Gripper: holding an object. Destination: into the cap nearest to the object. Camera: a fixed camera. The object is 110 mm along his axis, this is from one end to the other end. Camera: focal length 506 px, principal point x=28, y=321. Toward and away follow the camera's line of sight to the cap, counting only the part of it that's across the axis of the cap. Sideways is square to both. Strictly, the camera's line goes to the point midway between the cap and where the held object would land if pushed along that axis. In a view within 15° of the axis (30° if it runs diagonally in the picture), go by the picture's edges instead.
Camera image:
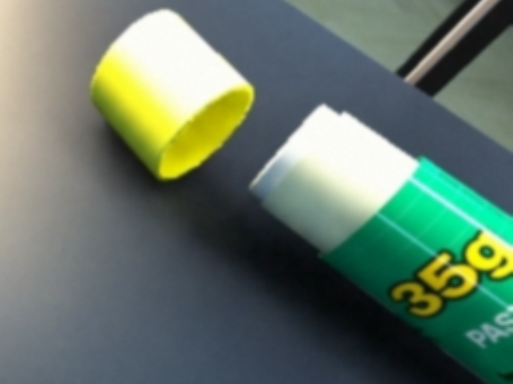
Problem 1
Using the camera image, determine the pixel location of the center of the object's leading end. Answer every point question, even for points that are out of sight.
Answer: x=283, y=148
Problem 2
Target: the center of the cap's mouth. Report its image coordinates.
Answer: x=203, y=136
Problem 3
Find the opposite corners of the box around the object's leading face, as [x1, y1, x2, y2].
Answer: [247, 103, 322, 189]
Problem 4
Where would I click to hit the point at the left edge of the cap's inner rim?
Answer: x=163, y=177
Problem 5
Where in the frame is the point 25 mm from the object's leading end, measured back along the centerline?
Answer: x=368, y=210
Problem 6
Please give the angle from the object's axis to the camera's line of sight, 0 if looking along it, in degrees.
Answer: 88
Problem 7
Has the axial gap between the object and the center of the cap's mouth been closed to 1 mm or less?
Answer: No
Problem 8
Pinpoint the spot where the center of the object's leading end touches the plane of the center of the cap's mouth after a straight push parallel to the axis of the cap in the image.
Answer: x=244, y=110
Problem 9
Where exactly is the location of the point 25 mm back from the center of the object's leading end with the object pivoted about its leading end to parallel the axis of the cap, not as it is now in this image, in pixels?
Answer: x=355, y=221
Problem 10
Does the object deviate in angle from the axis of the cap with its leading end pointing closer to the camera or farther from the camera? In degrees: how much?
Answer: 11° closer
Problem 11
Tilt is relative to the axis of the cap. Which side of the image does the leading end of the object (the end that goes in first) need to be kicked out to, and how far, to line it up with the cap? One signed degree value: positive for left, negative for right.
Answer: -8°
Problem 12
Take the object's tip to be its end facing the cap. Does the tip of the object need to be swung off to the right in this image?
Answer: Yes.
